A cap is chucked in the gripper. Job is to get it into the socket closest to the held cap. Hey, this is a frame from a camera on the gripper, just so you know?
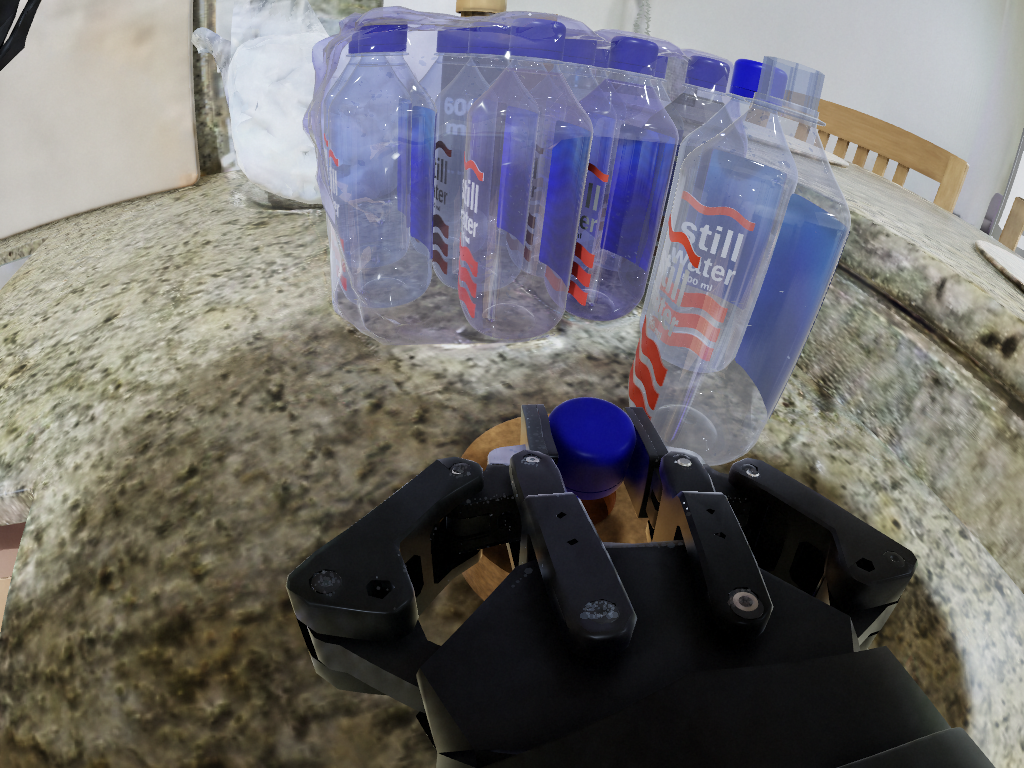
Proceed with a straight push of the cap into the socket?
Not yet. Tilt the cap's back end 3° away from the camera, pivoting on its bottom. Move the cap 2.8 mm left and 4.4 mm toward the camera. Then guide it straight in.
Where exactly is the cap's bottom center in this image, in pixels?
(583, 466)
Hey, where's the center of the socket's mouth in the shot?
(568, 488)
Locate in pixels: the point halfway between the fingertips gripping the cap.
(580, 432)
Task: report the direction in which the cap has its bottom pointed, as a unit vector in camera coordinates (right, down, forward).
[-0.06, 0.76, 0.65]
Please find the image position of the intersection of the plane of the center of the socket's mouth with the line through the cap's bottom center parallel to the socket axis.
(578, 481)
